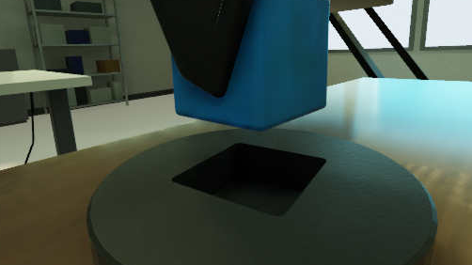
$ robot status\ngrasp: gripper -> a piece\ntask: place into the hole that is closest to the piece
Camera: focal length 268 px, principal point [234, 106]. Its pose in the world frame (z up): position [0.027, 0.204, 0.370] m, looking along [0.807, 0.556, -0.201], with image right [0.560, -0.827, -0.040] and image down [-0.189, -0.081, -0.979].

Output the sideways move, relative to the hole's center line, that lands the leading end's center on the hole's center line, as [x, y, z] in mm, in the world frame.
[2.6, 1.7, 0.0]
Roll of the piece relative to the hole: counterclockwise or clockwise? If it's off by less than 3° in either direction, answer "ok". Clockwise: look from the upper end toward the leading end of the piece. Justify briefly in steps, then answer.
Across its leading end, its midline runs from [214, 106] to [300, 119]
Matched to the hole, that would run from [209, 107] to [304, 117]
So it's rolled about 9° clockwise
Answer: clockwise
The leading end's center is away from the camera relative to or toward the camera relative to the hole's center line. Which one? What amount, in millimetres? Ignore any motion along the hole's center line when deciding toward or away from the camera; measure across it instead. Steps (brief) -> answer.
Leading end at [251, 112], hole at [253, 169]
Gap along the axis ≈ 17.6 mm
Pushed straight in, it lands at [253, 173]
Its miss has a component of 4.9 px toward the camera
Scale that way ≈ 1.56 px/mm
Offset = 4.9 / 1.56 = 3.1 mm
Answer: 3.1 mm toward
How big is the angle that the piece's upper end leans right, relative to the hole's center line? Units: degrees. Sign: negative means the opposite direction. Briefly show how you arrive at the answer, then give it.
Leading end at [251, 112]
20 mm back along its center line: [250, 33]
If it were straight, that would be at [249, 33]
The difference has a component of 0.4 px right
At about 4.02 px/mm, that's 0.4 / 4.02 = 0.1 mm
Its upper end leans asin(0.1 / 20) = 0° that way
Answer: 0
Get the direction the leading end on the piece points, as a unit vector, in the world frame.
[-0.02, 0.00, -1.00]
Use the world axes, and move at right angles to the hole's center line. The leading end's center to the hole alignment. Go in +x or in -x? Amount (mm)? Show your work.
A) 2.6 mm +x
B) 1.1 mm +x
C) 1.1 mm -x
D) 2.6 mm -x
Move right ≈ -0.1 mm, along [0.51, -0.86, 0.00]
Move away from the camera ≈ 3.1 mm, along [0.86, 0.51, 0.00]
x: -0.1 × 0.51 + 3.1 × 0.86 = 2.6 mm
Answer: A
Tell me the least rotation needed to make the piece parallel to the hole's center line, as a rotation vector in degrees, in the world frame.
[0, -1, 0]
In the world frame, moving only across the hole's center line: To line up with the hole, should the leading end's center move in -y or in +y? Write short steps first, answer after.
Move right ≈ -0.1 mm, along [0.51, -0.86, 0.00]
Move away from the camera ≈ 3.1 mm, along [0.86, 0.51, 0.00]
y: -0.1 × -0.86 + 3.1 × 0.51 = 1.7 mm
Answer: +y
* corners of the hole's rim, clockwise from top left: [168, 180], [238, 142], [328, 159], [281, 218]
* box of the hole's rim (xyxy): [168, 142, 328, 218]
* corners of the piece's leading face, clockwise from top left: [172, 115], [246, 99], [328, 108], [261, 134]
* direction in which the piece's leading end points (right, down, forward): [0.03, 0.98, 0.19]
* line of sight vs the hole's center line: 65°
